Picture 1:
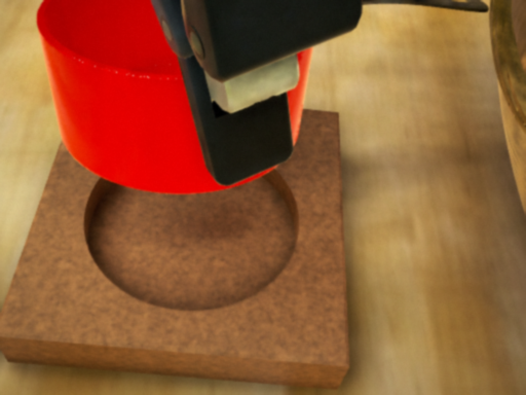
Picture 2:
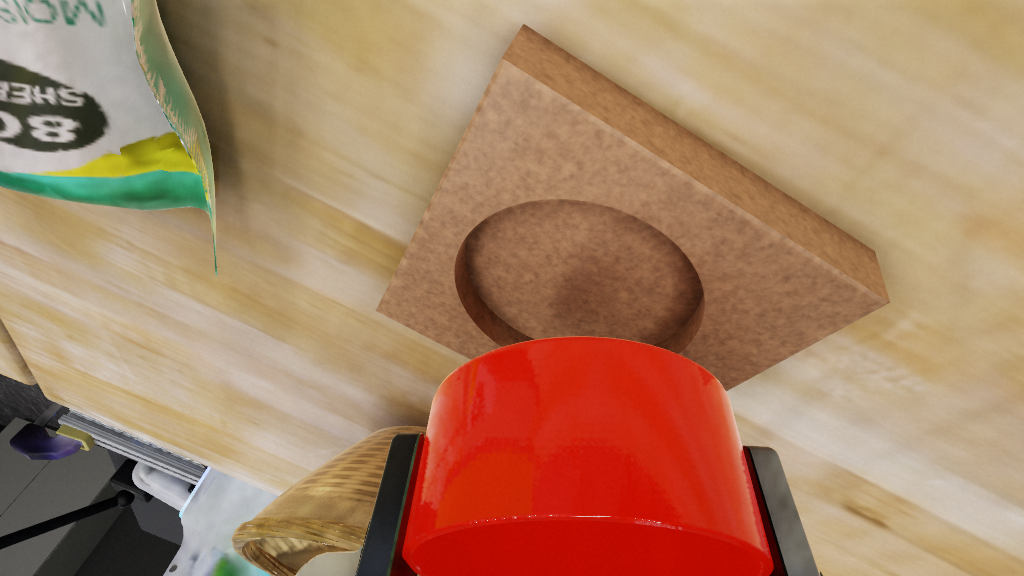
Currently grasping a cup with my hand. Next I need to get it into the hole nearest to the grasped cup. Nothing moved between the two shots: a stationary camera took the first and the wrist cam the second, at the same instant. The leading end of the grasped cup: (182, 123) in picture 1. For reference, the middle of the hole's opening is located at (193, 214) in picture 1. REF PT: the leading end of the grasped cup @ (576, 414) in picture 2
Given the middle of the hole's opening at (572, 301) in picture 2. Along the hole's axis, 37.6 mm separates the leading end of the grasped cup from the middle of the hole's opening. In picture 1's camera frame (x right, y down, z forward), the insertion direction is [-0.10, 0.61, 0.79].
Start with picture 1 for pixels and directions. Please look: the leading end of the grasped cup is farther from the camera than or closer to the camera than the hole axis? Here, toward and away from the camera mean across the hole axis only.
Farther

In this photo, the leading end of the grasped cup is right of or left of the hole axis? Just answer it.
Left

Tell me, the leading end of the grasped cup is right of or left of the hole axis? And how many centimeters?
Left, 0.38 cm

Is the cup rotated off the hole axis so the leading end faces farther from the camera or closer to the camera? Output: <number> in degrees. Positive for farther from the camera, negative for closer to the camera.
-12

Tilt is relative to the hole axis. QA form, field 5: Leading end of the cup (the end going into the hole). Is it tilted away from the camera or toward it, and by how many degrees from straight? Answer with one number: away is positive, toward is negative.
-12°

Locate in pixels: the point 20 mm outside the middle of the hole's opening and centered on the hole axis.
(194, 177)

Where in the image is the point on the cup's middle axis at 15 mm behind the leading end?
(181, 79)

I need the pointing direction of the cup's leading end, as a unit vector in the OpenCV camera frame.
[-0.08, 0.76, 0.64]

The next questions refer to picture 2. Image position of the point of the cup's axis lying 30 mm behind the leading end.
(580, 546)

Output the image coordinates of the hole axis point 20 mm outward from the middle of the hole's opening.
(559, 354)

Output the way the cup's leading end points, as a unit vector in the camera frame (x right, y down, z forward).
[0.05, -0.77, 0.64]

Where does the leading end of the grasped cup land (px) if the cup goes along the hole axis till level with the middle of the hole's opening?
(599, 303)

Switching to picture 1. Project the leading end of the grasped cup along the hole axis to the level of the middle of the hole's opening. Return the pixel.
(182, 198)
